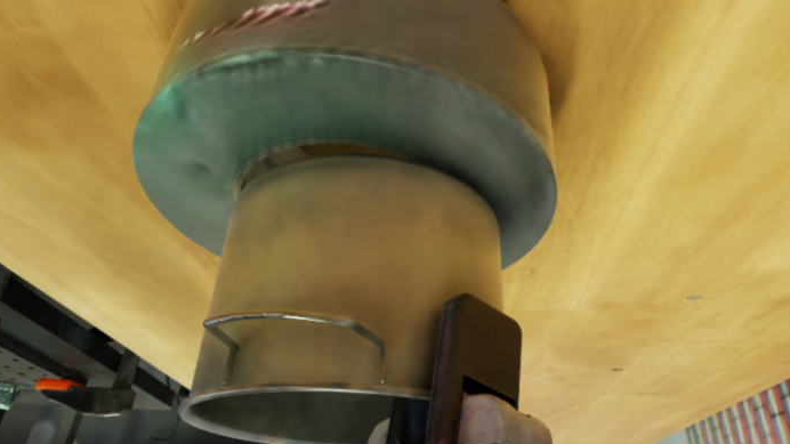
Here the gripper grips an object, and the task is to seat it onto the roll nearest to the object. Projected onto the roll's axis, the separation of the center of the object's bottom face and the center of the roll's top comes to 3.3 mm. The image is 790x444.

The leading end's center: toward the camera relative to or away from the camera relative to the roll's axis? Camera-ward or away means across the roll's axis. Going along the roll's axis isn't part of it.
away
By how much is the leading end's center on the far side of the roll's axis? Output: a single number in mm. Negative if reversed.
+2
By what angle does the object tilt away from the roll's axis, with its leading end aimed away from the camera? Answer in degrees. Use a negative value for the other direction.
-1
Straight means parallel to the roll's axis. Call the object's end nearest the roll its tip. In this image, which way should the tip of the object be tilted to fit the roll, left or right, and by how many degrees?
Right, 2 degrees
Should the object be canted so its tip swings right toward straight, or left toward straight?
Right
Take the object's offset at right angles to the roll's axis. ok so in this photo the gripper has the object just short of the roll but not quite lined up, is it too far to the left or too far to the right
too far to the right
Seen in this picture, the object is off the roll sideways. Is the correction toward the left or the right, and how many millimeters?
Toward the left, 6 mm
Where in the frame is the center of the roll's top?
(351, 213)
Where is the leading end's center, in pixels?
(368, 227)
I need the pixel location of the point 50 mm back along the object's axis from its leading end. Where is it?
(357, 368)
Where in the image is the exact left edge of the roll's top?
(139, 187)
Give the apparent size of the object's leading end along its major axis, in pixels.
257 px
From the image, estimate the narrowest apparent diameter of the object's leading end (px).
129 px
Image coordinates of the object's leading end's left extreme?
(238, 215)
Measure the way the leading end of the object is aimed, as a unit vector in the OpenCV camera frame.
[0.02, -0.88, 0.47]
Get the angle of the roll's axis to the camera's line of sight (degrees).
58°
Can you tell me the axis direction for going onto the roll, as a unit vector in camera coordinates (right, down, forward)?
[0.04, -0.87, 0.49]
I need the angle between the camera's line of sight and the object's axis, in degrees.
60°
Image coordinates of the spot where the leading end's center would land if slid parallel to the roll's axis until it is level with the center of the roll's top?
(369, 219)
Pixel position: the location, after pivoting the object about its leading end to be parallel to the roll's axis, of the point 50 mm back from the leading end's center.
(353, 366)
